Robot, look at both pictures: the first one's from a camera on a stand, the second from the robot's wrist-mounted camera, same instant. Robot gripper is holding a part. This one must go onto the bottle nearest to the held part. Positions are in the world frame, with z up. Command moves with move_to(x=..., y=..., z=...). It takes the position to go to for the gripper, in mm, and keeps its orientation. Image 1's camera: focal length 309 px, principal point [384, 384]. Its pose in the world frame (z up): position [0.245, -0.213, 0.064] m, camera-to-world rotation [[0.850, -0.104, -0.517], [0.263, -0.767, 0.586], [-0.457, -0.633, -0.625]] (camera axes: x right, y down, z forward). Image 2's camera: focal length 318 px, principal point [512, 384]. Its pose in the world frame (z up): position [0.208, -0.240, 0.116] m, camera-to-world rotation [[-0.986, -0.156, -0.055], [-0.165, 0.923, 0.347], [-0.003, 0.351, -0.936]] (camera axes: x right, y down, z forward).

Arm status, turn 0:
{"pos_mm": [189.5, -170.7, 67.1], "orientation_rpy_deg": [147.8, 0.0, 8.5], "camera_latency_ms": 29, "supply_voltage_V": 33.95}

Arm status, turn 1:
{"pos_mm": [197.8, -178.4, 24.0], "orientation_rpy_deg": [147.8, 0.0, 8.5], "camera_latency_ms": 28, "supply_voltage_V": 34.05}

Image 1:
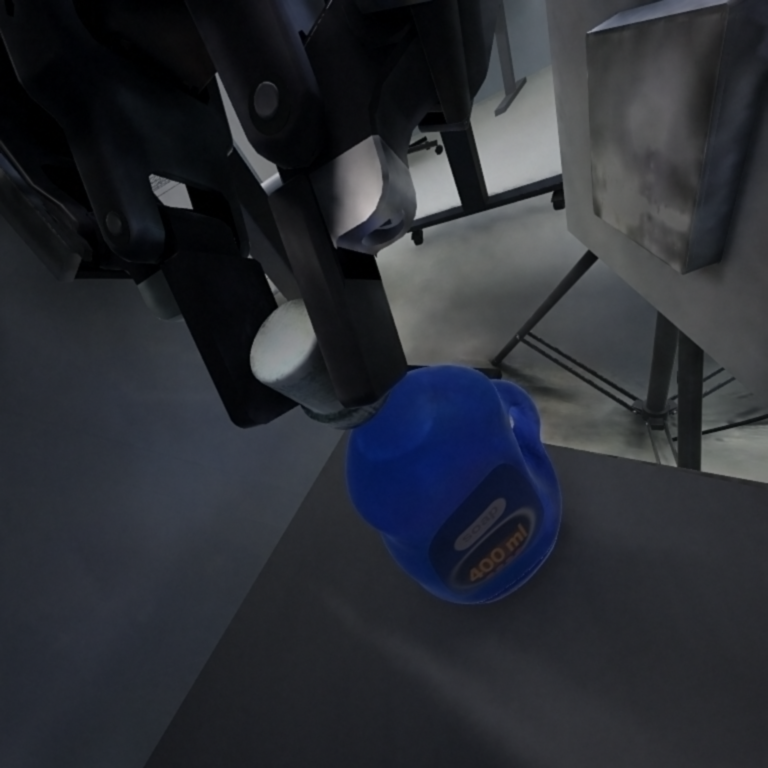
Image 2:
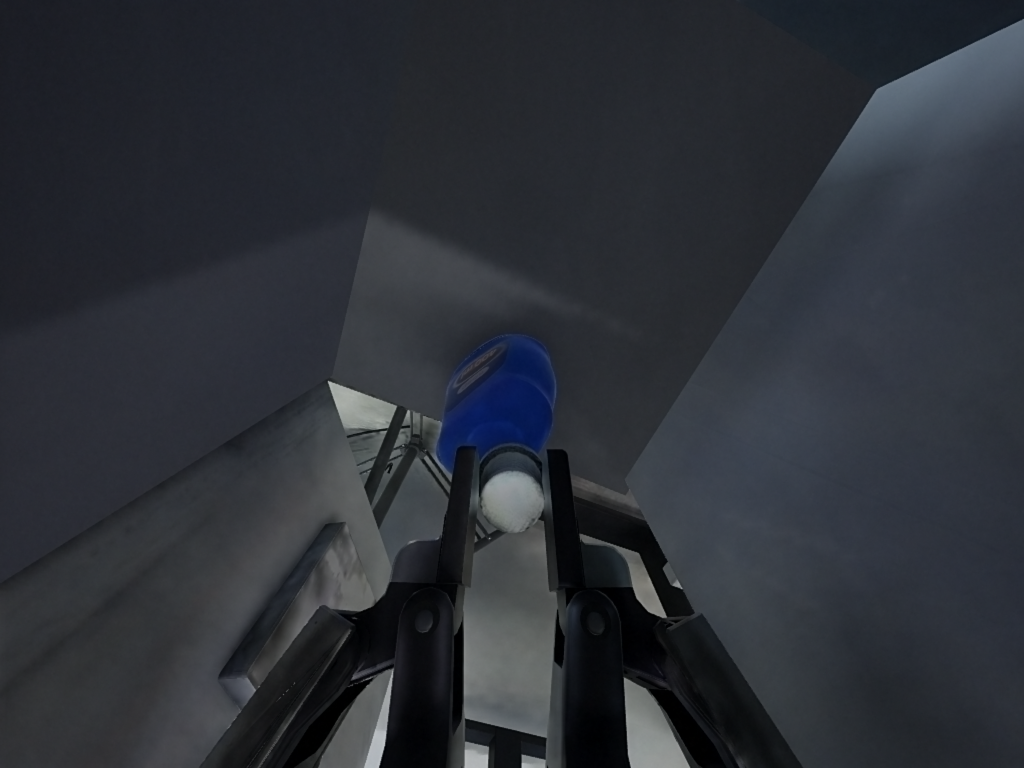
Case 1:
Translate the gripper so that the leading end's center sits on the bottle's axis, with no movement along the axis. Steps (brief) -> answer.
Now at [197.8, -178.4, 24.0]
Move by [9.3, 1.4, 0.0]
x: 197.8 + 9.3 = 207.1
y: -178.4 + 1.4 = -177.0
z: 24.0 + 0.0 = 24.0
=> move_to(x=207.1, y=-177.0, z=24.0)
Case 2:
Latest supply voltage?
34.05 V
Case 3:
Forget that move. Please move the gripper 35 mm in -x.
move_to(x=162.8, y=-178.4, z=24.0)
